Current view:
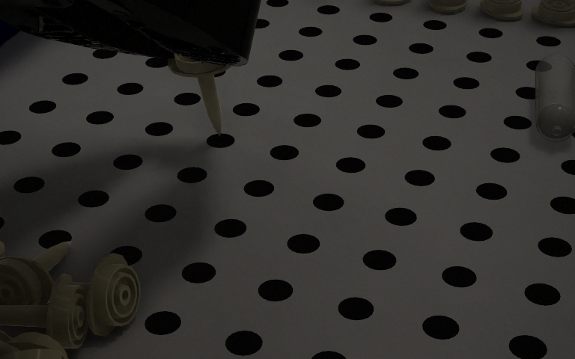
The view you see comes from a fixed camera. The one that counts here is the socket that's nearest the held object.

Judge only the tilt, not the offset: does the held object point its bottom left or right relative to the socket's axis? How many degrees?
right, 9 deg
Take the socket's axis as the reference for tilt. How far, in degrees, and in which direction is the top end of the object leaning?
9° to the left
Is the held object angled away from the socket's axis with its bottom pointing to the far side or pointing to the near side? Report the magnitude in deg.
far side, 7 deg
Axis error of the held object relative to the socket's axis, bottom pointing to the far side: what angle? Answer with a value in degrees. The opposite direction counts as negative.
7
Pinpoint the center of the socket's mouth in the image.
(220, 140)
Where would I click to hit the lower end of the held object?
(220, 136)
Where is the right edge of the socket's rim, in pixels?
(234, 140)
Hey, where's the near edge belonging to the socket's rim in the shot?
(220, 148)
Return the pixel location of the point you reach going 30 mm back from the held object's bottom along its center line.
(203, 68)
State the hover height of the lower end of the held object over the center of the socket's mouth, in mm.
1 mm
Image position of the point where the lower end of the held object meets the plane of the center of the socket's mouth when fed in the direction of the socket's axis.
(220, 140)
